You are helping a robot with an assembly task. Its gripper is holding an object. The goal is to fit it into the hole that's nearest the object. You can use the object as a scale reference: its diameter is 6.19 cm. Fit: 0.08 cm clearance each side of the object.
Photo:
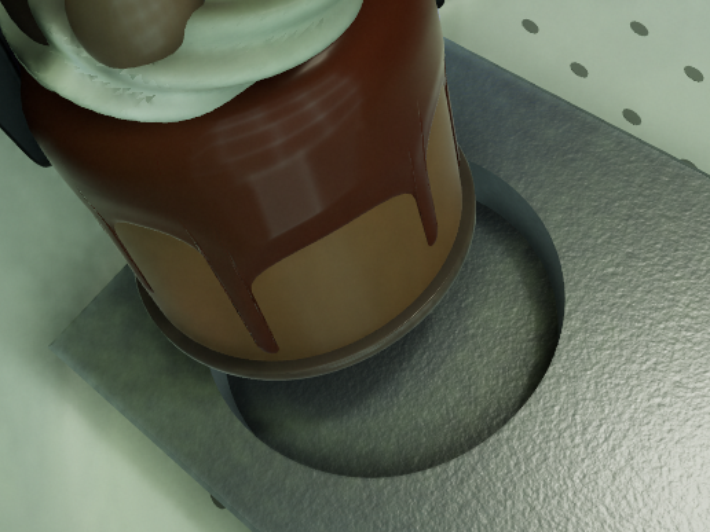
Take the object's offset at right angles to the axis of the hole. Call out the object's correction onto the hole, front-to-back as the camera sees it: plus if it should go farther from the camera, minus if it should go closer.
-17 mm
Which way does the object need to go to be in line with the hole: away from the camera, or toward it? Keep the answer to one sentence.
It needs to go toward the camera.
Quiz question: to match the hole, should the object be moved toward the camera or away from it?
Toward it
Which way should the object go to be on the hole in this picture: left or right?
right
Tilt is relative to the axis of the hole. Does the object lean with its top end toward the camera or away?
away
